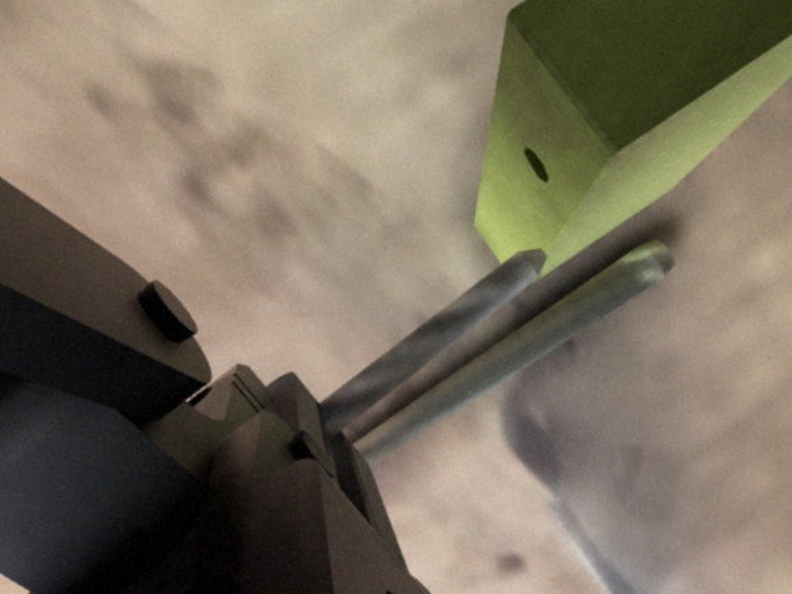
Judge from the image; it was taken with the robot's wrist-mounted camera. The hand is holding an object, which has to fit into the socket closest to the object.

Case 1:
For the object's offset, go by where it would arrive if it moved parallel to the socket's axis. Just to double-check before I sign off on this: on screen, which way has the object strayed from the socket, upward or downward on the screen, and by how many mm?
Downward, 11.4 mm
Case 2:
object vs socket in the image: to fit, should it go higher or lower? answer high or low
high
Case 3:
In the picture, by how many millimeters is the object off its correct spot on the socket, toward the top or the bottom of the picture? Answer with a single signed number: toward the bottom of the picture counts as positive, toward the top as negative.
+11.4 mm
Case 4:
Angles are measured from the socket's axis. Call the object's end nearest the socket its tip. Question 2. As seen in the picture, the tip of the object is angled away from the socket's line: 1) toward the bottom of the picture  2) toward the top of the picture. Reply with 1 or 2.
2
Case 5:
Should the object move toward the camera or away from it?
toward
